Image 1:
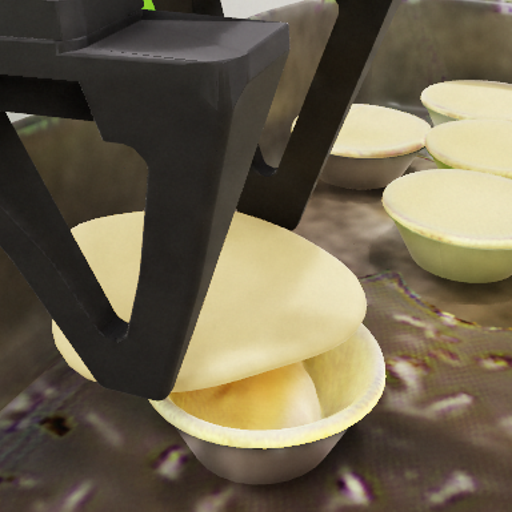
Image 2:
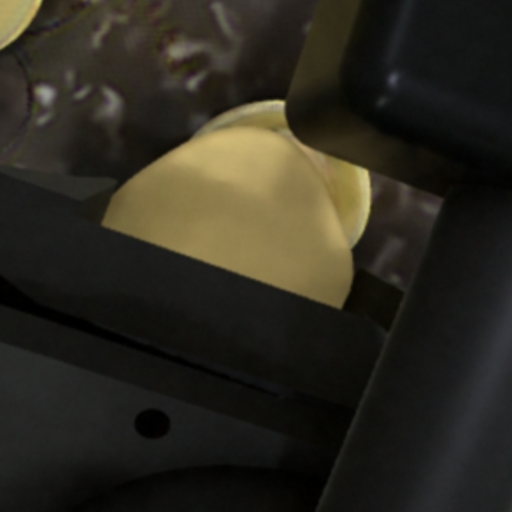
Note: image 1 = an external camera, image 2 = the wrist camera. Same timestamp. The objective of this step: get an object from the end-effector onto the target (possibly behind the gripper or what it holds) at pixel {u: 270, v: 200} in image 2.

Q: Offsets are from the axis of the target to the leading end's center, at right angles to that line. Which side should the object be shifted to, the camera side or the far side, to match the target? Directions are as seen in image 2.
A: The camera side, 11.3 mm.
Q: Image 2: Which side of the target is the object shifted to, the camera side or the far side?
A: The far side, 11.3 mm.
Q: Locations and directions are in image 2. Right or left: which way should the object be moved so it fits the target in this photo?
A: right
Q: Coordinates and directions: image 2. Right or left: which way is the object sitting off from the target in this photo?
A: left
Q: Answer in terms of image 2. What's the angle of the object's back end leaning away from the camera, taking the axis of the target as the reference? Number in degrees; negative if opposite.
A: 3.4
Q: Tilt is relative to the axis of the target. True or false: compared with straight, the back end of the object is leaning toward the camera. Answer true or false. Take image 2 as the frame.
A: false
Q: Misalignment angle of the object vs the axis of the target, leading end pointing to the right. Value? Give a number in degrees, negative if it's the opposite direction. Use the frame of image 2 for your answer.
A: -0.3
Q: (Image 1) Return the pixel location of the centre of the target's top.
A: [258, 350]
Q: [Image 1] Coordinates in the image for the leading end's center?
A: [207, 303]
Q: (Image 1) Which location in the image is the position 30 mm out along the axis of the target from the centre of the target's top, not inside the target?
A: [260, 225]
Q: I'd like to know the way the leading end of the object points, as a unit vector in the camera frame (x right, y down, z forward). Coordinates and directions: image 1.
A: [0.06, 0.90, 0.42]
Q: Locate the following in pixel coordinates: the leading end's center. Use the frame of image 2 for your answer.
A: [229, 247]
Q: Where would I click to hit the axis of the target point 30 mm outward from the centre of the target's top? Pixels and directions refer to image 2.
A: [275, 249]
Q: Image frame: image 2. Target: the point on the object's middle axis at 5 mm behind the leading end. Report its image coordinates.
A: [229, 257]
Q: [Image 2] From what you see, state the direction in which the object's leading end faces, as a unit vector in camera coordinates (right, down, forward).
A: [0.01, -0.29, 0.96]
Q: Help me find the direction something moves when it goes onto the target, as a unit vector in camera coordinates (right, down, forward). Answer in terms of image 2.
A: [0.02, -0.23, 0.97]
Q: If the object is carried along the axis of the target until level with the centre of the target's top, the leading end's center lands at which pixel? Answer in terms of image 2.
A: [230, 240]
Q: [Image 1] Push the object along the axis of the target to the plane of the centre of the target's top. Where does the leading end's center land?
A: [207, 321]
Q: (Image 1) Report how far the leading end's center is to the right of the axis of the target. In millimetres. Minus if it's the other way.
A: -11.3
